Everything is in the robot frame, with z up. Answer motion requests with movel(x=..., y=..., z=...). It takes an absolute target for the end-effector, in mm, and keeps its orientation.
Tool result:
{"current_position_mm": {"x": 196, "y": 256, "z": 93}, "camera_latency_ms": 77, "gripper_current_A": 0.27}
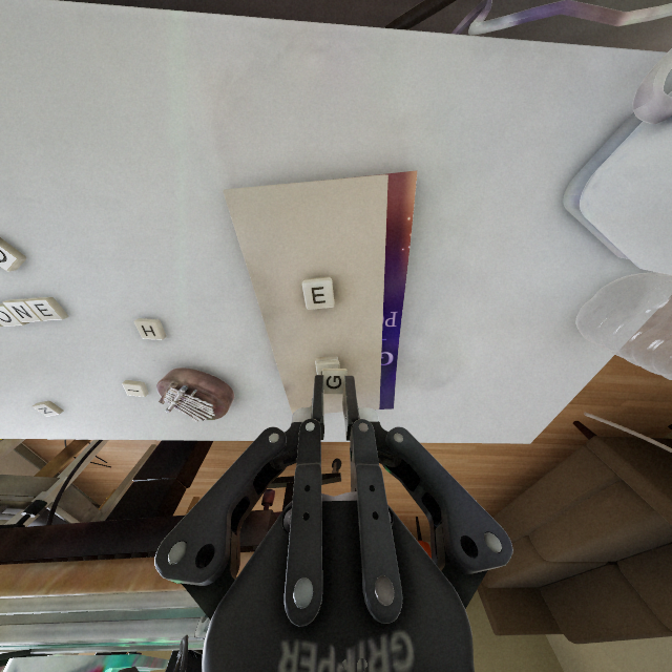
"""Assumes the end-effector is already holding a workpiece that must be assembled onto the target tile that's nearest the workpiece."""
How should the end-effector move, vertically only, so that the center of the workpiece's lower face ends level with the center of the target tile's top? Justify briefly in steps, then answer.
Now at {"x": 196, "y": 256, "z": 93}
Move by {"x": 0, "y": 0, "z": -10}
x: 196 + 0 = 196
y: 256 + 0 = 256
z: 93 - 10 = 83
=> movel(x=196, y=256, z=83)

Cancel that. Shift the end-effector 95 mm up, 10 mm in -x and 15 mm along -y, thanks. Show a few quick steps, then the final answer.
Now at {"x": 196, "y": 256, "z": 93}
Move by {"x": -10, "y": -15, "z": 95}
x: 196 - 10 = 186
y: 256 - 15 = 241
z: 93 + 95 = 188
=> movel(x=186, y=241, z=188)
